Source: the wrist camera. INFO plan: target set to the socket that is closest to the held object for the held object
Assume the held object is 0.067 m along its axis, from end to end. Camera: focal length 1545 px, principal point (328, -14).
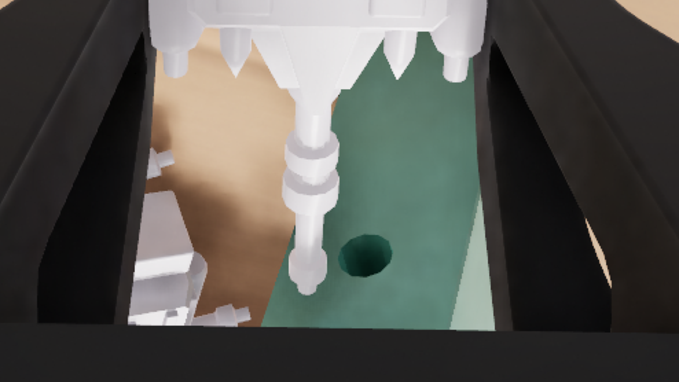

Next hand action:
Tilt the held object's back end 14 degrees left, pivoting on its leading end. Move the held object 7.7 mm right and 5.0 mm away from the camera. Then guide it straight in.
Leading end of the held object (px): (307, 288)
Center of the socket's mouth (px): (365, 255)
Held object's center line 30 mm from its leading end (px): (314, 88)
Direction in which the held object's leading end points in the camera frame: [-0.03, 0.81, 0.58]
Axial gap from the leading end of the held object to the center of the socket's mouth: 3.1 mm
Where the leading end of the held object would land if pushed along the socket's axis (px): (312, 305)
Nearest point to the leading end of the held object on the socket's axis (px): (360, 238)
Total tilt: 14 degrees
